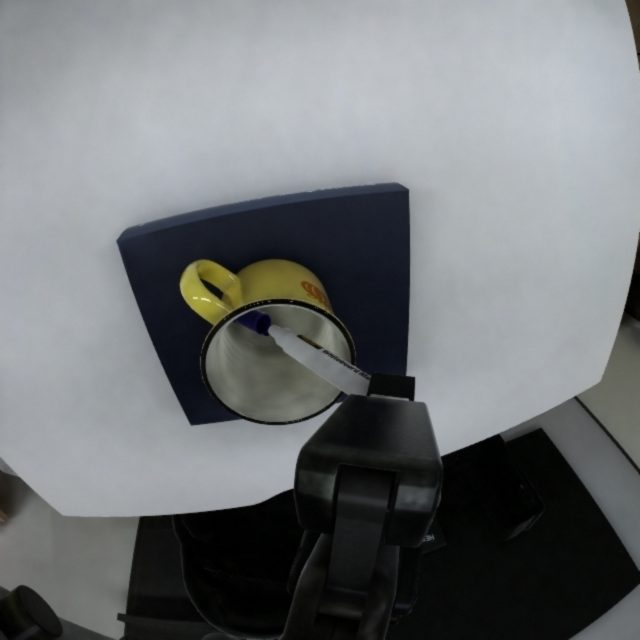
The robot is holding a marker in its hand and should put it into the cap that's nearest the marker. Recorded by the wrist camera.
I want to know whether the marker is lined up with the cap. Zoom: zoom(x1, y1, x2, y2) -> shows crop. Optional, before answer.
zoom(220, 260, 320, 360)
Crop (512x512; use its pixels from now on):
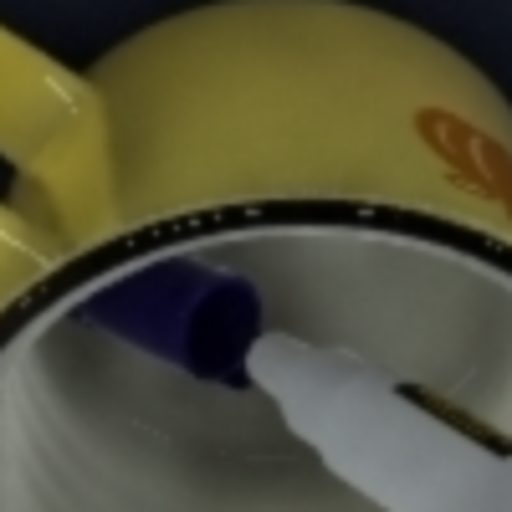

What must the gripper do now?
Tilt the marker's rear end 6 degrees up in the image and 6 degrees away from the camera, pivoting on its leading end. Move the marker 4.7 mm away from the camera. Then push it straight in.

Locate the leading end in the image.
(236, 335)

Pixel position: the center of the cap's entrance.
(221, 328)

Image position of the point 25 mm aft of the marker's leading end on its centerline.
(349, 409)

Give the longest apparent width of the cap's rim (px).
94 px

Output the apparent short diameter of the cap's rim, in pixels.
64 px

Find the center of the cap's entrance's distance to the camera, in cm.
23.7 cm

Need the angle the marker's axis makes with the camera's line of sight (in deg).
42 degrees

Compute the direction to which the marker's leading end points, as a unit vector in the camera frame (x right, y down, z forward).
[-0.67, -0.36, 0.65]

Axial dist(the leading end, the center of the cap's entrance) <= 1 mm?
no

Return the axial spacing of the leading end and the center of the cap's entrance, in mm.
7.4 mm

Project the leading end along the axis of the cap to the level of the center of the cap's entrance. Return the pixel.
(200, 319)

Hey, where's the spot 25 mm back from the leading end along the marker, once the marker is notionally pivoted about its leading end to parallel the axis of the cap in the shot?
(371, 395)
